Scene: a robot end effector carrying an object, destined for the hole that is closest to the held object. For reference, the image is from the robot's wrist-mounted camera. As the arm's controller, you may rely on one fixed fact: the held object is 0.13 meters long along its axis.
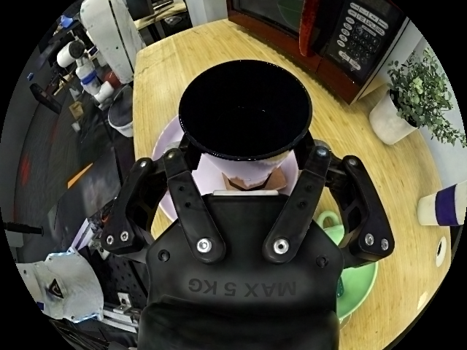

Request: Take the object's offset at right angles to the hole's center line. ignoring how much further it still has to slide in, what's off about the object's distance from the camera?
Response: it's too close

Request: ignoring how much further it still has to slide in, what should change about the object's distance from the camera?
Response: make it farther

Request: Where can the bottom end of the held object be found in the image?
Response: x=248, y=168

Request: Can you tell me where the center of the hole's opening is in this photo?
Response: x=248, y=169

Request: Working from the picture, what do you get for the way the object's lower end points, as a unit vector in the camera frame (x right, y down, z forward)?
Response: [0.10, 0.27, 0.96]

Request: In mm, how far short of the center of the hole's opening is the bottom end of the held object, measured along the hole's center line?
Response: Unclear from this far: about 11 to 35 mm. A closer look would help.

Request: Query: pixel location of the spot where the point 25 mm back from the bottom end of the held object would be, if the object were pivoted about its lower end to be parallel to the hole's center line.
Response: x=248, y=162

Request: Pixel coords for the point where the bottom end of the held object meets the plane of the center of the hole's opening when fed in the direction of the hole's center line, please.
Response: x=248, y=174
